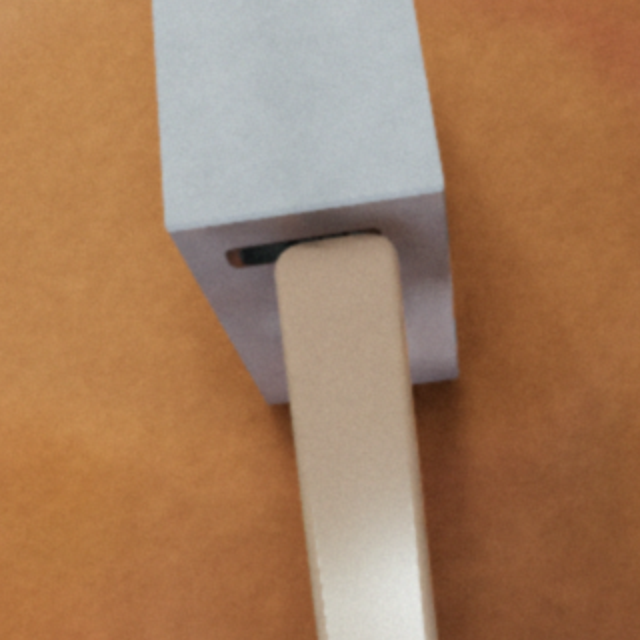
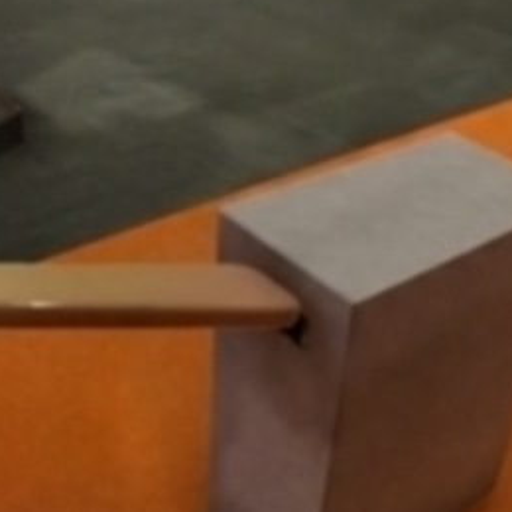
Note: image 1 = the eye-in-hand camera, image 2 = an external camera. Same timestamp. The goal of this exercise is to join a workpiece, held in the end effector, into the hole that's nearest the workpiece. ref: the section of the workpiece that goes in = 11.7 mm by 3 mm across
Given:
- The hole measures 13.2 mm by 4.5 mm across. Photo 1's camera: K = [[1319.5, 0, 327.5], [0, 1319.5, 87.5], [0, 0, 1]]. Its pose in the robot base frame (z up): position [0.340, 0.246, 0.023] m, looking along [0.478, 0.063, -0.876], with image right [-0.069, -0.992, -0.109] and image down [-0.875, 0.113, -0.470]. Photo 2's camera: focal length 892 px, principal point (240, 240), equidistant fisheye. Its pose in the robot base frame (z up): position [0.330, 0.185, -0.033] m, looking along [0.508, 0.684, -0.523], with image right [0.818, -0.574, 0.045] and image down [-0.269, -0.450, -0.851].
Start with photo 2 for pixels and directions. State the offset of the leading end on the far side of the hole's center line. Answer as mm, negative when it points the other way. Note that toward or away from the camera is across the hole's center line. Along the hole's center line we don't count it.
-5.6
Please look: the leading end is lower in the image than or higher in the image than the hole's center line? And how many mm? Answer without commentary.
Higher, 1.2 mm
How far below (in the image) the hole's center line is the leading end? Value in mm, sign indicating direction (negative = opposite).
-1.2
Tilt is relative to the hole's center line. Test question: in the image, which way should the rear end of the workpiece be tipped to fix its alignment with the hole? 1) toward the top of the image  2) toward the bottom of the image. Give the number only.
2
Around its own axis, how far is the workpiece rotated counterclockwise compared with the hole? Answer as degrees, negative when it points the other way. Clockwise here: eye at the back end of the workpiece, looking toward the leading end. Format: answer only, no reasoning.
0
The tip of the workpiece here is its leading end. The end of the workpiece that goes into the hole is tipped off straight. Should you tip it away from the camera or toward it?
toward
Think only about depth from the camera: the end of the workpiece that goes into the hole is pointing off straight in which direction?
Away from the camera
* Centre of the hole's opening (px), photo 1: (304, 248)
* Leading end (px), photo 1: (334, 245)
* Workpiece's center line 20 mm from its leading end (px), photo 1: (353, 416)
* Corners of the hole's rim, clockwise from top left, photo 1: (236, 250), (367, 230), (371, 247), (243, 265)
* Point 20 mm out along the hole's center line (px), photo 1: (327, 447)
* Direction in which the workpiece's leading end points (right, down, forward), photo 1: [-0.08, -0.64, 0.77]
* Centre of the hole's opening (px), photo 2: (269, 307)
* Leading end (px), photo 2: (276, 295)
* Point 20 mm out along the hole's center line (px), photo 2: (140, 362)
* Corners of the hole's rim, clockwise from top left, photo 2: (239, 270), (304, 318), (301, 346), (238, 297)
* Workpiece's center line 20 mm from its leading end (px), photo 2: (150, 296)
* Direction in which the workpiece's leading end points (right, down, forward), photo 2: [0.71, 0.04, 0.70]
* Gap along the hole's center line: 2.0 mm
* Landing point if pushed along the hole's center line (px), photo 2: (288, 290)
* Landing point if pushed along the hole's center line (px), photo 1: (331, 226)
